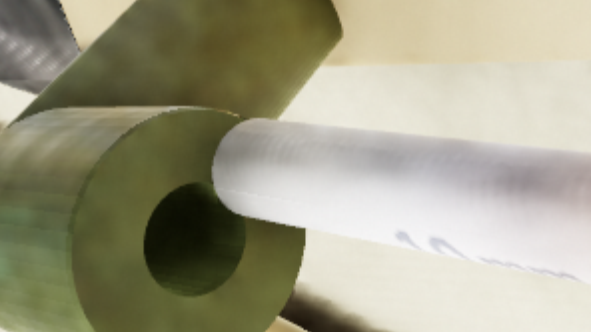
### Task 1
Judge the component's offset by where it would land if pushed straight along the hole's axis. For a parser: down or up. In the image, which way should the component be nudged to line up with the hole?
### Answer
down
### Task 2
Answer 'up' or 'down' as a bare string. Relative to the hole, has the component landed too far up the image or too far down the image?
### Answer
up
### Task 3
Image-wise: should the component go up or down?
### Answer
Down
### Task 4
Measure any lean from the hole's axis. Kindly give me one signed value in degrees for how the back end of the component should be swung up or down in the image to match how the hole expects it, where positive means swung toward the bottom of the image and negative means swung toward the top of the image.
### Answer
-3°
